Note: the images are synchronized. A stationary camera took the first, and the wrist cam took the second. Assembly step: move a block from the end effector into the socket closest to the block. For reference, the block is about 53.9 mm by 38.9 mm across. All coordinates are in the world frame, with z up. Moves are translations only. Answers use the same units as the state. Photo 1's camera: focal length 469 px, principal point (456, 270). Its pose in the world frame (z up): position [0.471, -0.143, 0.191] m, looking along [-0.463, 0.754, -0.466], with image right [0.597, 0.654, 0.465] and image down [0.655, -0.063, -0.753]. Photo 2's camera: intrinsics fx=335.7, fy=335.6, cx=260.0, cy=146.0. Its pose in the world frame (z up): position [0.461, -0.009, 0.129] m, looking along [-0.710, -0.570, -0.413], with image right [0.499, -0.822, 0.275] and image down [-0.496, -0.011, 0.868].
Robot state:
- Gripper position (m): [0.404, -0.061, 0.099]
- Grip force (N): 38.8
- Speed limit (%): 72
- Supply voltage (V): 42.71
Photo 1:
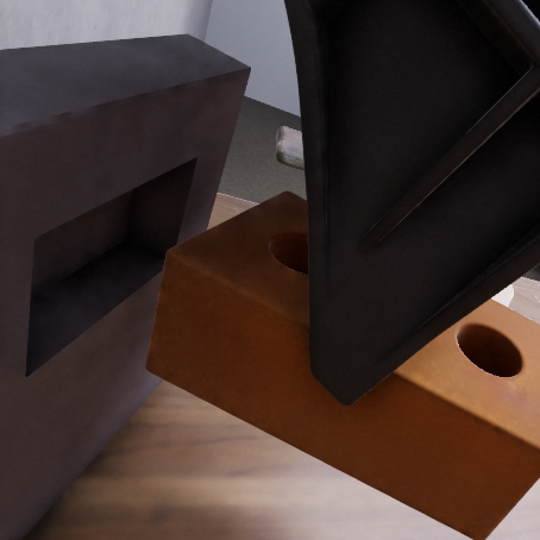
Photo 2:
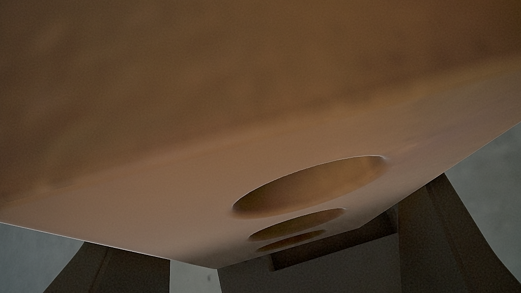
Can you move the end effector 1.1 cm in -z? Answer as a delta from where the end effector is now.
[0.000, 0.000, -0.011]
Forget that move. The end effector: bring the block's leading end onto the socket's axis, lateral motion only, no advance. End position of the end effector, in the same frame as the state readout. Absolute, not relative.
[0.415, -0.072, 0.103]
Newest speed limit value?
72%
